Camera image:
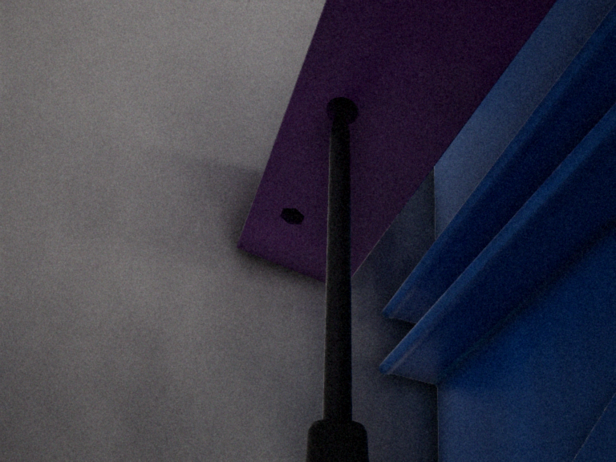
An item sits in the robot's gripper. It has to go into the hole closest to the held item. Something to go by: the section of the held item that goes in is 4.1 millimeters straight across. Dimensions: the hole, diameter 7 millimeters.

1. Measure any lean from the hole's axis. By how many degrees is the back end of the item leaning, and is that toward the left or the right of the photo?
12°, toward the right.

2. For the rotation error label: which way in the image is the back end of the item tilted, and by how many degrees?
Right, 12°

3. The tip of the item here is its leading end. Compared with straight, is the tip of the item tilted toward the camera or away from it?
The tip is tilted 2° toward the camera.

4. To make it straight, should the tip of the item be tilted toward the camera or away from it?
The tip should be tilted 2° away from the camera.
